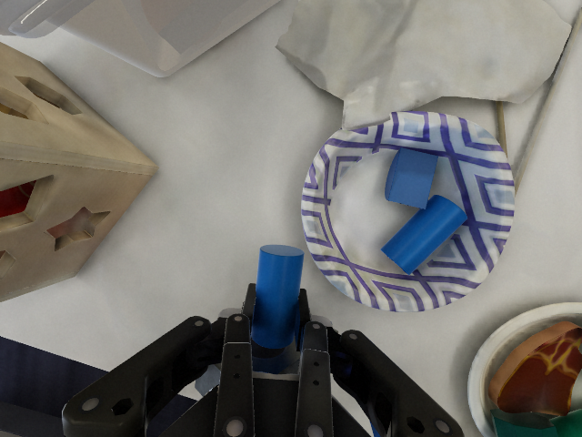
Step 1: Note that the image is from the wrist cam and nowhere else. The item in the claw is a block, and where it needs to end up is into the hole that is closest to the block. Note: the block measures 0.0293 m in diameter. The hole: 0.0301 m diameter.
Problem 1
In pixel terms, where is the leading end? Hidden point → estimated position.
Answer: (272, 335)
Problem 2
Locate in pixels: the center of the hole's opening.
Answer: (263, 343)
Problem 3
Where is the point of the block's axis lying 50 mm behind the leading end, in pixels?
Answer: (280, 264)
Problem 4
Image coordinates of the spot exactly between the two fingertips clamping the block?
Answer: (276, 298)
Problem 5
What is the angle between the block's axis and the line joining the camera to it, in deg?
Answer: 58°
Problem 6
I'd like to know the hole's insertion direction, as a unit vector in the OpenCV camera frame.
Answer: [-0.12, 0.99, 0.12]
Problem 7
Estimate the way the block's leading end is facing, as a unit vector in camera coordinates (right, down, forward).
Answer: [-0.11, 0.99, 0.12]
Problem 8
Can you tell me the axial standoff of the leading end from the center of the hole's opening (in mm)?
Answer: 7 mm
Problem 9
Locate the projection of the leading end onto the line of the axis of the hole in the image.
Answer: (264, 334)
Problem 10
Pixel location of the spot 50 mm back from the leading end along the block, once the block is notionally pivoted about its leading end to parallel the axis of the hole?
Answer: (281, 264)
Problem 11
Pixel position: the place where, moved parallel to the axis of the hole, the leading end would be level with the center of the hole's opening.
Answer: (271, 344)
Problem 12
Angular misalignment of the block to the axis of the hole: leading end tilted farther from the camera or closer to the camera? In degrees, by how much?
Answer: 0°
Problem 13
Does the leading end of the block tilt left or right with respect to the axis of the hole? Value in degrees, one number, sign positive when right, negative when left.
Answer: 1
